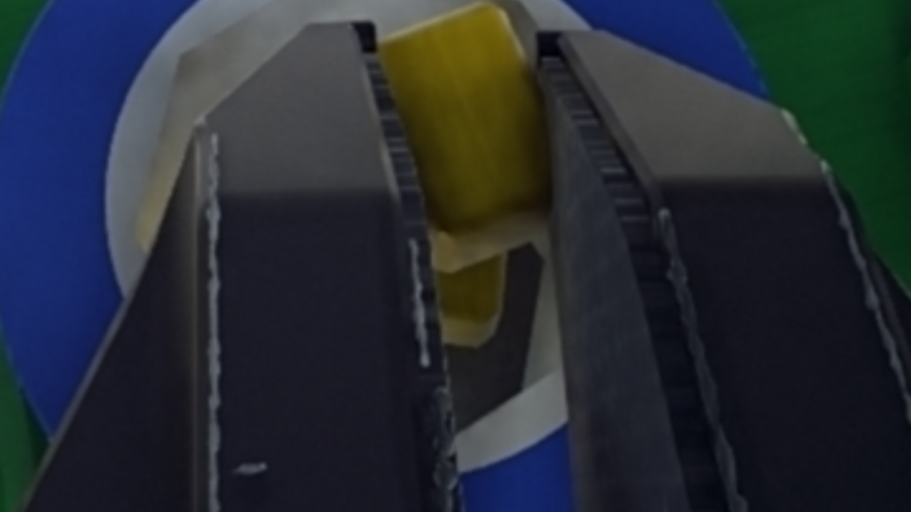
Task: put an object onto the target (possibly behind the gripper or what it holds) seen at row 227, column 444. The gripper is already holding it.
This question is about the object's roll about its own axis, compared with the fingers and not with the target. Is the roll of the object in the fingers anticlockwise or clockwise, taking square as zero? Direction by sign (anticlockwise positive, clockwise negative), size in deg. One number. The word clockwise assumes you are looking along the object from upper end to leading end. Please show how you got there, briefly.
Across its leading end, its midline runs from [388, 187] to [528, 134]
Square in the fingers, that would run from [382, 162] to [535, 159]
So it's rolled about 20° anticlockwise
Final answer: 20

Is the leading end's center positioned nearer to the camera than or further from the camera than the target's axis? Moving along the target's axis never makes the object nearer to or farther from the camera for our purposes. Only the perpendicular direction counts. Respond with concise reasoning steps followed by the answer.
Leading end at [458, 161], target at [444, 227]
Gap along the axis ≈ 20.4 mm
Pushed straight on, it lands at [437, 260]
Its miss has a component of 34.1 px nearer to the camera
Scale that way ≈ 15.83 px/mm
Offset = 34.1 / 15.83 = 2.2 mm
Final answer: nearer

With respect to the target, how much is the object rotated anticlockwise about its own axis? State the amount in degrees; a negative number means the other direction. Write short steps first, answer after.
Across its leading end, its midline runs from [388, 187] to [528, 134]
Matched to the target, that would run from [383, 151] to [535, 171]
So it's rolled about 29° anticlockwise
Final answer: 29
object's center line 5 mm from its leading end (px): [465, 131]
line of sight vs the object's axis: 18 deg
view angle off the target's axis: 16 deg
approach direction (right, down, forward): [0.06, 0.44, 0.90]
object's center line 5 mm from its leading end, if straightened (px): [465, 131]
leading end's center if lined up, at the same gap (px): [466, 122]
